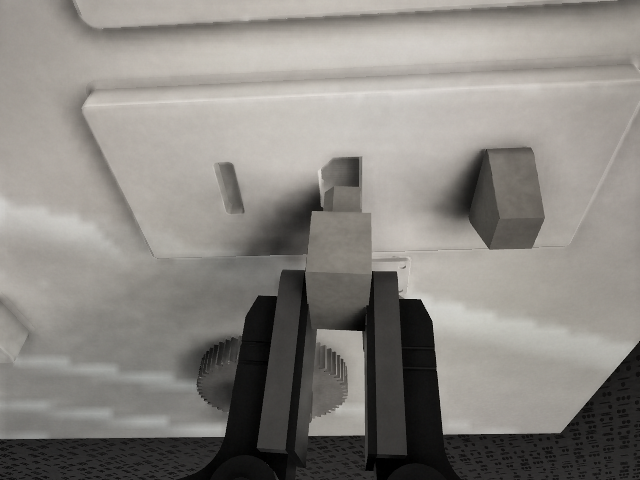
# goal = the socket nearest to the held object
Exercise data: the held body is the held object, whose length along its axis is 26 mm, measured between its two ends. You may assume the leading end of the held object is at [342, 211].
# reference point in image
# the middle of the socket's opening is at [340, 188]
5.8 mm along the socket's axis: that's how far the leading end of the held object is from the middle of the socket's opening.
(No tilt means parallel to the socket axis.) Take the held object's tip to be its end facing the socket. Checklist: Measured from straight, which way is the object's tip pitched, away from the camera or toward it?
The tip is pitched 1.9° toward the camera.

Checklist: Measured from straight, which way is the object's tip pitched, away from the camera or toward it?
The tip is pitched 1.9° toward the camera.

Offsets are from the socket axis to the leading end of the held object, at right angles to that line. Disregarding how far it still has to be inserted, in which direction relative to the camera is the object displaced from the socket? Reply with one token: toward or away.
away

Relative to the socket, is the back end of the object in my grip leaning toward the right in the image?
No

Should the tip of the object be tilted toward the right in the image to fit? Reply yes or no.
no
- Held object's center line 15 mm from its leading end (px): [339, 261]
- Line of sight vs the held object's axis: 46.0 degrees
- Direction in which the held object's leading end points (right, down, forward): [0.06, -0.76, 0.65]
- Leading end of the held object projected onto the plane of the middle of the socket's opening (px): [341, 195]
